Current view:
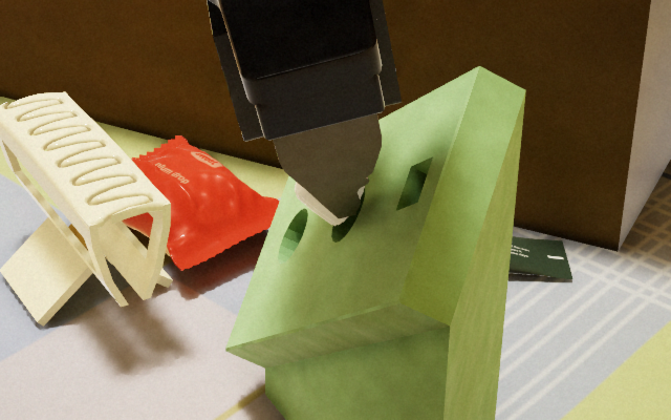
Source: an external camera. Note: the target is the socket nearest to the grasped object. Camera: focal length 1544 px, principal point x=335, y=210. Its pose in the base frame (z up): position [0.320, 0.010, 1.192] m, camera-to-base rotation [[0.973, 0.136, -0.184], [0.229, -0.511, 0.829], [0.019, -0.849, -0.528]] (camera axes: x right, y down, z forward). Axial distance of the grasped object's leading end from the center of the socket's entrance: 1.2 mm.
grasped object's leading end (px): x=347, y=200
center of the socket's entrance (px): x=348, y=212
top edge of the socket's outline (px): x=362, y=182
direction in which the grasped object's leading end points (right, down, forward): [0.80, 0.49, 0.35]
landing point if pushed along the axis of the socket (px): x=351, y=202
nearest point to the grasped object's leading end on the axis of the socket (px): x=344, y=210
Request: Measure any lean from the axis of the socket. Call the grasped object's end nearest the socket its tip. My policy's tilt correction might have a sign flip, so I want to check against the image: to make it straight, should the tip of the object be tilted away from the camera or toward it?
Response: The tip should be tilted toward the camera.
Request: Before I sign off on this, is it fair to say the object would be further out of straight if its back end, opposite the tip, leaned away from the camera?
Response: No
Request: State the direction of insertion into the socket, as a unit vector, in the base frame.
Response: [0.84, 0.23, -0.49]
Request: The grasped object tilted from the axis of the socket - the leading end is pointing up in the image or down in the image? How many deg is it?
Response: down, 6°
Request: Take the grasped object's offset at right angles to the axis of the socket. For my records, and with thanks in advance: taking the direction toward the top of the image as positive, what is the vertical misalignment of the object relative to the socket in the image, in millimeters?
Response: +2.8 mm
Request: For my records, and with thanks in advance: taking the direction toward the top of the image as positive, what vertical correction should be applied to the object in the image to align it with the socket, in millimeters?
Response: -2.8 mm
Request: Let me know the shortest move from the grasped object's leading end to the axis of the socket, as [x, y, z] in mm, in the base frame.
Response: [-0.3, -2.5, -1.7]
